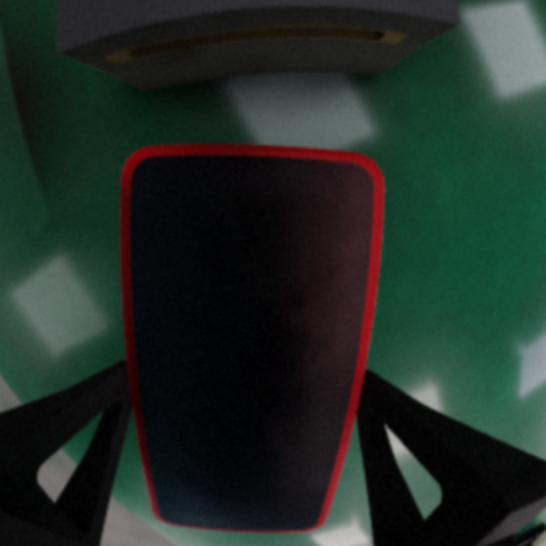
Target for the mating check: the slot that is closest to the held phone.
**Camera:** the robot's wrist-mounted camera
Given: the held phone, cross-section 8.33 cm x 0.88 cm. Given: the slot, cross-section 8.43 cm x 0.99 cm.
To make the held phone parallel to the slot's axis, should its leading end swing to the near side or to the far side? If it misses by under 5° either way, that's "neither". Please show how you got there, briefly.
If it were straight, the held phone would be seen about 88° from end-on
It's seen about 77° from end-on
Its rear end leans 88 - 77 = 11° to the near side, so its leading end points to the far side
Answer: near side
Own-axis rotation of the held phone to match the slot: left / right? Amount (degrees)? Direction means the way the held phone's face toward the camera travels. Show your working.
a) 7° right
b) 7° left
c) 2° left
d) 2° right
Across its leading end, its midline runs from [139, 147] to [368, 155]
Matched to the slot, that would run from [140, 148] to [369, 154]
So it's rolled about 2° right
Answer: c
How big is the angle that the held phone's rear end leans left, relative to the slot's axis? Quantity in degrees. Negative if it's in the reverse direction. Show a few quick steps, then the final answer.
Leading end at [253, 145]
50 mm back along its center line: [247, 305]
If it were straight, that would be at [264, 295]
The difference has a component of 15.7 px left
At about 3.01 px/mm, that's 15.7 / 3.01 = 5.2 mm
Its rear end leans asin(5.2 / 50) = 6° that way, so its leading end points right
Answer: +6
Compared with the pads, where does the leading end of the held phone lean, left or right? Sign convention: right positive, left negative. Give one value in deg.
0
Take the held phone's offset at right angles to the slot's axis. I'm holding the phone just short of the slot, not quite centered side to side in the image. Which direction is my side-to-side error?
Leftward.
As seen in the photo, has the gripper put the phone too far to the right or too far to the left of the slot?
It has put it too far to the left.
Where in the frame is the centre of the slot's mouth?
[254, 34]
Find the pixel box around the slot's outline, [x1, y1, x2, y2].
[126, 27, 382, 57]
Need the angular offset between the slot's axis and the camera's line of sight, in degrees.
68
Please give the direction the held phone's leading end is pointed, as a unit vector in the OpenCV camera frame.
[0.03, -0.98, -0.18]
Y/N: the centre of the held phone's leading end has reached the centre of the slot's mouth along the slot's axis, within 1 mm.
no
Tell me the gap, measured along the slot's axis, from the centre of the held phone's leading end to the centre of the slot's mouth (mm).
37.6
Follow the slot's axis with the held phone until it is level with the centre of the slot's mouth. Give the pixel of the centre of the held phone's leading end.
[243, 33]
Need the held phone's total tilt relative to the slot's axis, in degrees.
12
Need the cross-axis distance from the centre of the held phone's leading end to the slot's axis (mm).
3.9
